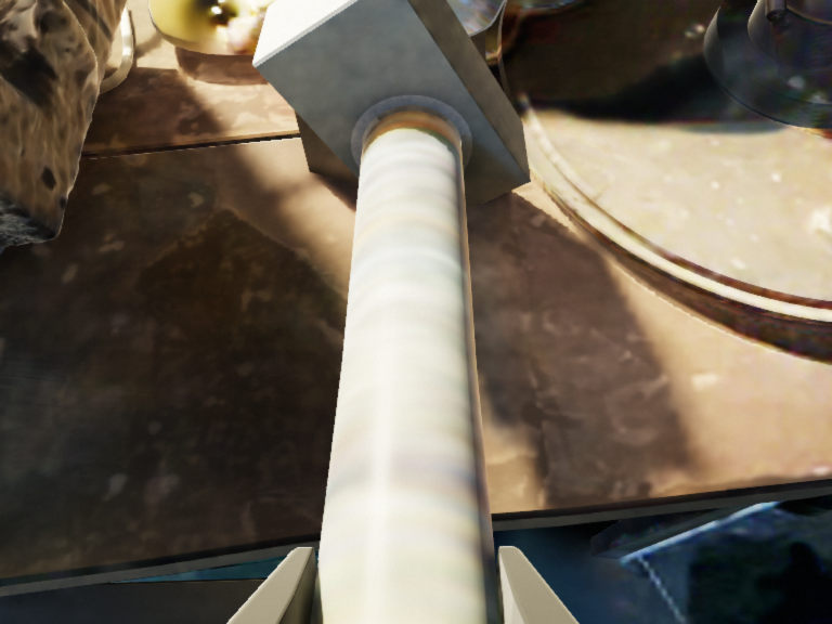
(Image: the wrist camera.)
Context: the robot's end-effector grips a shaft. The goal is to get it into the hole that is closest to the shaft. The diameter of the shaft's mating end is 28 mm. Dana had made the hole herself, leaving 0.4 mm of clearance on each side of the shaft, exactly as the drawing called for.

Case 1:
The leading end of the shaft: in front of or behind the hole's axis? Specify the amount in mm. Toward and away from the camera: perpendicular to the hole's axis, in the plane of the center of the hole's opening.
2.2 mm in front

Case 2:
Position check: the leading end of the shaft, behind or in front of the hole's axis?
in front

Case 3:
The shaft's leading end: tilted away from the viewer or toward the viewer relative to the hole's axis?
away

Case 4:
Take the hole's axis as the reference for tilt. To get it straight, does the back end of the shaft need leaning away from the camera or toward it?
Away from the camera
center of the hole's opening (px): [411, 147]
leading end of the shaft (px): [411, 154]
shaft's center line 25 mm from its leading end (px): [411, 208]
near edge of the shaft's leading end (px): [412, 109]
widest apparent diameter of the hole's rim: 99 px
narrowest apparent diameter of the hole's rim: 79 px
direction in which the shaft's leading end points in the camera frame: [0.00, -0.71, 0.70]
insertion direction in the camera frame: [0.01, -0.79, 0.61]
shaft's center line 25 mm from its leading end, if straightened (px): [410, 217]
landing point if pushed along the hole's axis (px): [412, 141]
